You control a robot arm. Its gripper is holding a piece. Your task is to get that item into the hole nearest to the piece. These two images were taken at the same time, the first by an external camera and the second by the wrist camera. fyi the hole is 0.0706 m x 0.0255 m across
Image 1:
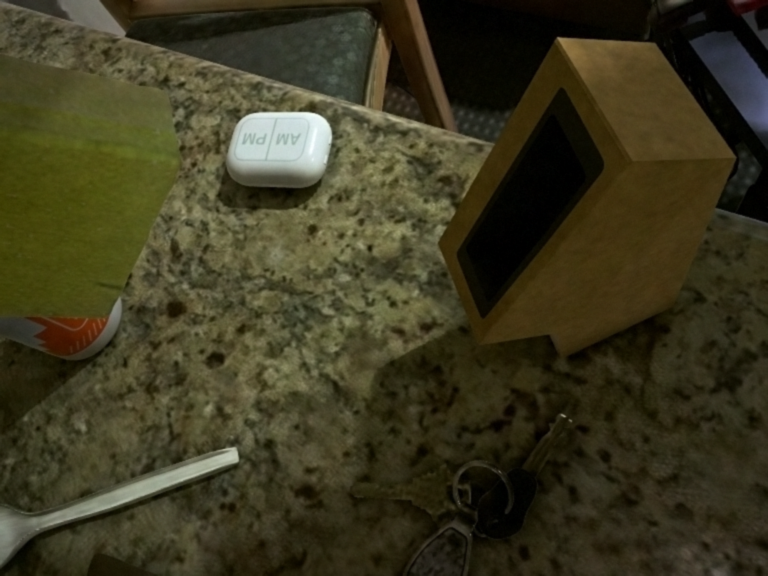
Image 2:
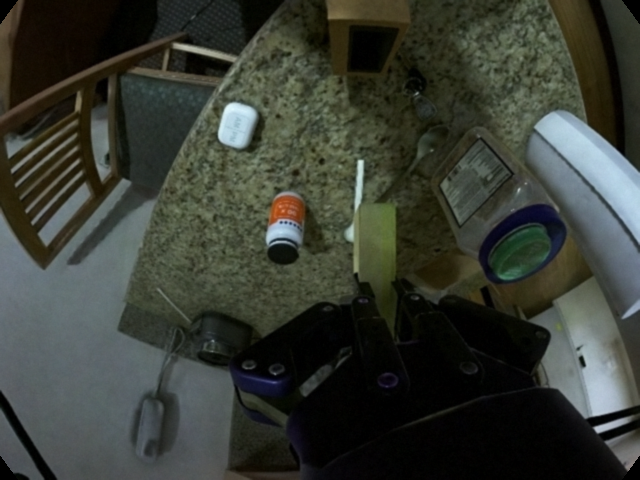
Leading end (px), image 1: [139, 218]
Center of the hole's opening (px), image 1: [517, 218]
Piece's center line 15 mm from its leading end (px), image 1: [75, 211]
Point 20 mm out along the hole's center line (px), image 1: [465, 221]
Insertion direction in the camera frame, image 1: [0.92, -0.10, 0.38]
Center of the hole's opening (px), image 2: [368, 53]
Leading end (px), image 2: [371, 209]
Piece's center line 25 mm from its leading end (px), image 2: [371, 245]
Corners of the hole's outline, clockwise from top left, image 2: [353, 31], [394, 33], [379, 70], [350, 69]
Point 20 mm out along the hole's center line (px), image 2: [370, 76]
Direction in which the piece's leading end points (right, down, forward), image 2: [-0.01, -1.00, 0.02]
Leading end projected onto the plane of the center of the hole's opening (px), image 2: [367, 48]
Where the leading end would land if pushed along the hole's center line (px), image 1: [528, 196]
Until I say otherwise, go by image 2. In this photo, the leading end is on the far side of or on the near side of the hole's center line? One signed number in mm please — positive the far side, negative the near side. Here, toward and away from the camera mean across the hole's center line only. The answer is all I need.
-10
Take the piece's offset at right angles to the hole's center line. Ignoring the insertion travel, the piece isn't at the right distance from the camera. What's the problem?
It's too close to the camera.
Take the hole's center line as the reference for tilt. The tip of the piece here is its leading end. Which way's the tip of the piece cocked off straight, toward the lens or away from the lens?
Away
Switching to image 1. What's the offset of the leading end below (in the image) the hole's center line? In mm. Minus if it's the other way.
-7
